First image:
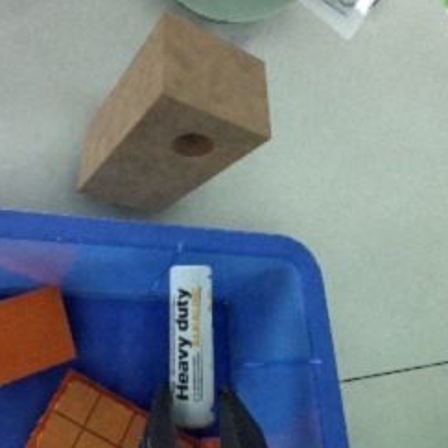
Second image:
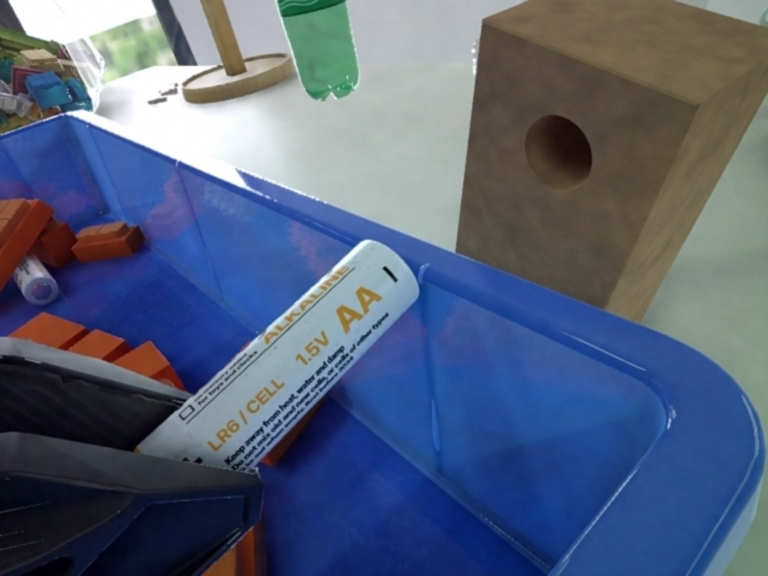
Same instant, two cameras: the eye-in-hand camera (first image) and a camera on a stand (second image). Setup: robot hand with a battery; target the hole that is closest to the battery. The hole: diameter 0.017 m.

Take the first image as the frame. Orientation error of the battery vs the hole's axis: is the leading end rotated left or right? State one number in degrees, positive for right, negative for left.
-1
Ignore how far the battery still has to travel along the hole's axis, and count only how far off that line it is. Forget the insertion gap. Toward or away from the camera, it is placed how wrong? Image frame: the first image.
Too far away from the camera
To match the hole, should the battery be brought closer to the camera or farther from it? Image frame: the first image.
Closer
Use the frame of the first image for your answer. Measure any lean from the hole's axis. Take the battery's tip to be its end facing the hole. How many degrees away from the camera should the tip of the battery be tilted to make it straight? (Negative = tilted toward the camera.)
11°
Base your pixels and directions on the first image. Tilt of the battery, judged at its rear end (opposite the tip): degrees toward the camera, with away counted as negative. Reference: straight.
-11°
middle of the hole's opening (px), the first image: (192, 145)
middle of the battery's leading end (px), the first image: (190, 266)
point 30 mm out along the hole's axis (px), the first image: (191, 215)
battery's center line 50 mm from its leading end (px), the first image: (192, 425)
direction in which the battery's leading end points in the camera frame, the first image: [0.00, -0.97, 0.24]
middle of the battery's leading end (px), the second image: (390, 269)
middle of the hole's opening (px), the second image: (556, 153)
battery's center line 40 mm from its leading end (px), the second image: (215, 439)
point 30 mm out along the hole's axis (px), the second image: (460, 213)
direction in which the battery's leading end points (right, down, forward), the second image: [0.66, -0.65, 0.38]
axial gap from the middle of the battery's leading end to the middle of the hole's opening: 49 mm
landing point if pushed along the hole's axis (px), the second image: (558, 163)
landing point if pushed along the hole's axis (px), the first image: (192, 148)
